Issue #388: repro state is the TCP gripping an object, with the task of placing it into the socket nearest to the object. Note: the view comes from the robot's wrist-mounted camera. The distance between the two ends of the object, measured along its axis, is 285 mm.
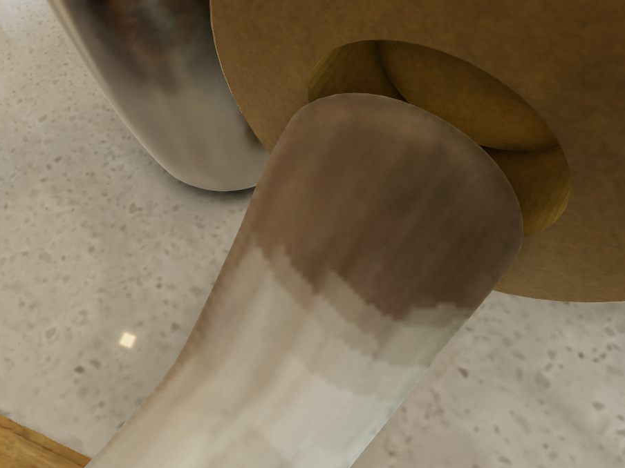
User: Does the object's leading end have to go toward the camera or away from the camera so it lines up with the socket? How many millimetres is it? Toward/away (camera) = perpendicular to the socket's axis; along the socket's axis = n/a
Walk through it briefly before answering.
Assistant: Leading end at (406, 173), socket at (422, 155)
Gap along the axis ≈ 3.8 mm
Pushed straight in, it lands at (416, 159)
Its miss has a component of 6.0 px away from the camera
Scale that way ≈ 3.23 px/mm
Offset = 6.0 / 3.23 = 1.9 mm
Answer: toward, 1.9 mm

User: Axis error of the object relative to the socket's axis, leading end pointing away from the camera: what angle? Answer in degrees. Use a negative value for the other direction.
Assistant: 0
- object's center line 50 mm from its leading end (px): (258, 407)
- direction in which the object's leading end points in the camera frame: [0.55, -0.81, 0.22]
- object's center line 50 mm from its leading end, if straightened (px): (257, 407)
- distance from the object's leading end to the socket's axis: 2.0 mm
